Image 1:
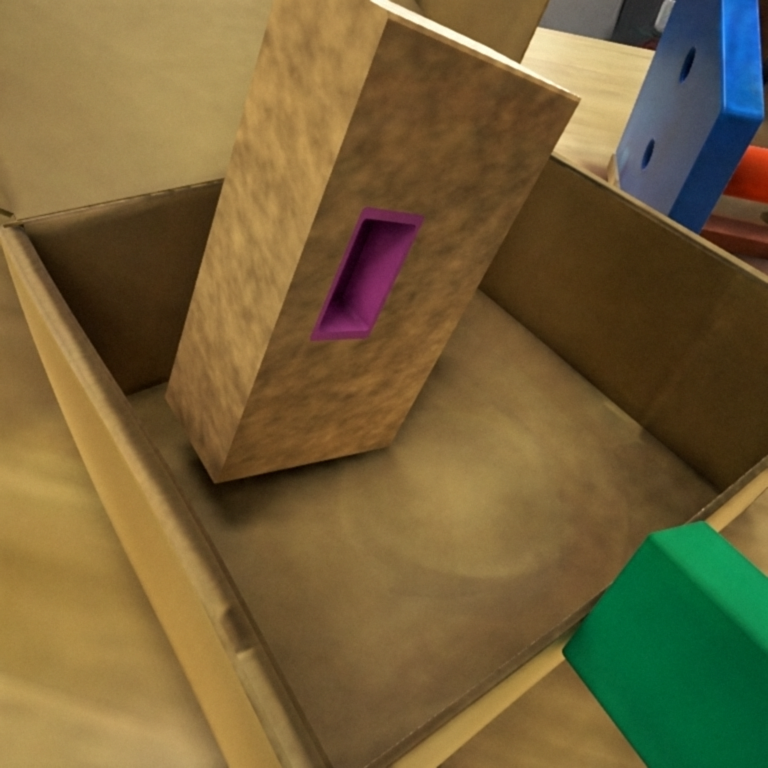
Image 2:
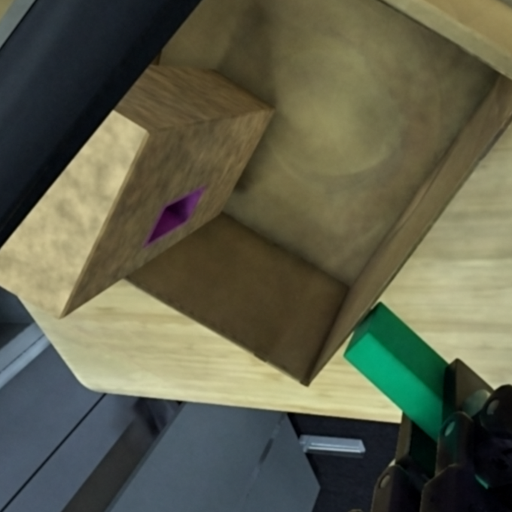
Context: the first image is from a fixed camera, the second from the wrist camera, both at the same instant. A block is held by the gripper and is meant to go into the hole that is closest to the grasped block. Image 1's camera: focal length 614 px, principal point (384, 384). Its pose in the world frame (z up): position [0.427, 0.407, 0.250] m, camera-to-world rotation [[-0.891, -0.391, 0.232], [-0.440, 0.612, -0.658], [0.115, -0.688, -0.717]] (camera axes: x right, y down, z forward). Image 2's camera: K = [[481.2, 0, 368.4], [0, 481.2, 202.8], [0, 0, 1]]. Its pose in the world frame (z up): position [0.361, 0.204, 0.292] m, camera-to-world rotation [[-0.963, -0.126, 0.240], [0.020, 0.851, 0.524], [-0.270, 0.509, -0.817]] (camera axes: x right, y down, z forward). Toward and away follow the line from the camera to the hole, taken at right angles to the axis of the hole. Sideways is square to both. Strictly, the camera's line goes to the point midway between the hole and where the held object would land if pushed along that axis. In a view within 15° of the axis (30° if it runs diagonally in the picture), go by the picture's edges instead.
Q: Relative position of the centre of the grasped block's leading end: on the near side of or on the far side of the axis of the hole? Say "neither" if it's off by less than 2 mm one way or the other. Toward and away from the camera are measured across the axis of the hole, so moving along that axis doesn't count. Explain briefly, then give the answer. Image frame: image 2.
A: Image 2: leading end at (362, 326), hole at (176, 214)
Image 1: leading end at (628, 586), hole at (366, 279)
Let g be the gap along the axis, d the offset away from image 2's camera, and s the offset downward in image 2
s ≈ 0.0 mm
In image 2 it looks 81.0 mm out along the axis: 0.97 g + 0.26 d = 81.0
In image 1 it looks -4.8 mm across the axis (right is positive): -1.0 d - 0.05 s = -4.8
Solving: g = 82.2 mm, d = 4.8 mm
Answer: Far side
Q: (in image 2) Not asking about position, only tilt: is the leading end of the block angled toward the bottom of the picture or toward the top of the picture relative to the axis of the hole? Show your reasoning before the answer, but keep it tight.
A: Leading end at (362, 326)
30 mm back along its center line: (418, 377)
If it were straight, that would be at (426, 365)
The difference has a component of 15.0 px toward the bottom of the picture
At about 2.61 px/mm, that's 15.0 / 2.61 = 5.7 mm
Its rear end leans asin(5.7 / 30) = 11° that way, so its leading end points toward the top of the picture
Answer: Up
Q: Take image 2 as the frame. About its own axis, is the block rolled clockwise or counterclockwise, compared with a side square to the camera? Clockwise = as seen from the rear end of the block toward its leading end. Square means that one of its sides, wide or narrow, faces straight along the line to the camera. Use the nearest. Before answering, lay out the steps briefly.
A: Across its leading end, its midline runs from (350, 338) to (374, 314)
Square to the camera, that would run from (349, 341) to (374, 312)
So it's rolled about 28° counterclockwise
Answer: Counterclockwise
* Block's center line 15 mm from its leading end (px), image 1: (705, 670)
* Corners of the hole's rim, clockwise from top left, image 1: (364, 218), (417, 225), (367, 330), (316, 332)
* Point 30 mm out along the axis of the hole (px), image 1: (446, 360)
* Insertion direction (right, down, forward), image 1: [-0.56, -0.64, 0.52]
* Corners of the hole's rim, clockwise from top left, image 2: (165, 207), (202, 188), (186, 220), (147, 244)
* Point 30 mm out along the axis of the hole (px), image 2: (245, 256)
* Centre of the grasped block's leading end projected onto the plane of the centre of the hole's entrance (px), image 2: (179, 216)
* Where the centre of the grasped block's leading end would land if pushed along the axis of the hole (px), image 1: (351, 295)
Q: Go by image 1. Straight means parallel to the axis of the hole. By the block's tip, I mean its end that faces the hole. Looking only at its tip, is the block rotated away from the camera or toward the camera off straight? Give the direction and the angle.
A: Away from the camera, 11°
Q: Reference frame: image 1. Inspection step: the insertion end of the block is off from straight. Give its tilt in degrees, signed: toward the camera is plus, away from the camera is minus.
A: -11°
